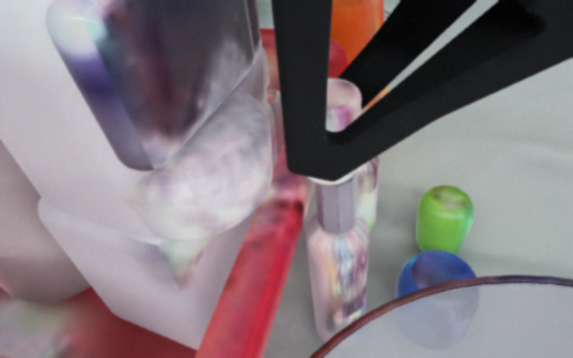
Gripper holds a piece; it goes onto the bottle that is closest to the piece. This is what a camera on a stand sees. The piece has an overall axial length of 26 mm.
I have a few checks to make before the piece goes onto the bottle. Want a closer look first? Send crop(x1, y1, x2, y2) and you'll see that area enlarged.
crop(250, 70, 410, 230)
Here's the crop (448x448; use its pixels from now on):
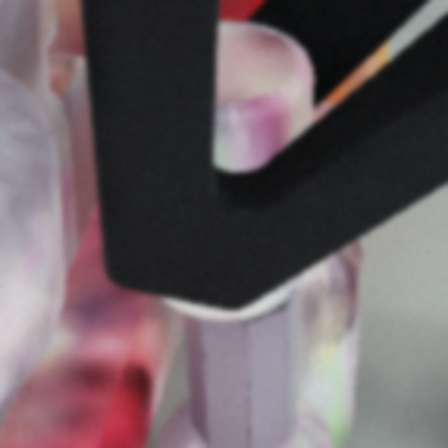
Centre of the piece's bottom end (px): (223, 270)
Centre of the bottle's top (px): (239, 283)
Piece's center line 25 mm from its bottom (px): (222, 71)
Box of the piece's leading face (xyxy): [145, 220, 302, 325]
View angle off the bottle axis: 46.8°
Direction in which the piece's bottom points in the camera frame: [0.07, 0.72, 0.69]
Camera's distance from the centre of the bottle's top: 12.8 cm
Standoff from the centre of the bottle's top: 3 mm
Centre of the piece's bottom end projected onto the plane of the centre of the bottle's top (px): (224, 288)
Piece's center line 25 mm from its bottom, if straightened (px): (214, 72)

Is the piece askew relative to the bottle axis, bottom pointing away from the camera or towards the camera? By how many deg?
Towards, 0.4°

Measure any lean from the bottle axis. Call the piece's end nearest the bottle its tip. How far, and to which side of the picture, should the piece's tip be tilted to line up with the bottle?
1.6° to the right

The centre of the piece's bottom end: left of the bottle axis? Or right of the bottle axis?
Left

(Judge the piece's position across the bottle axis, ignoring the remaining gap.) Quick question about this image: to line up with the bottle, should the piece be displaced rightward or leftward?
It should be displaced rightward.
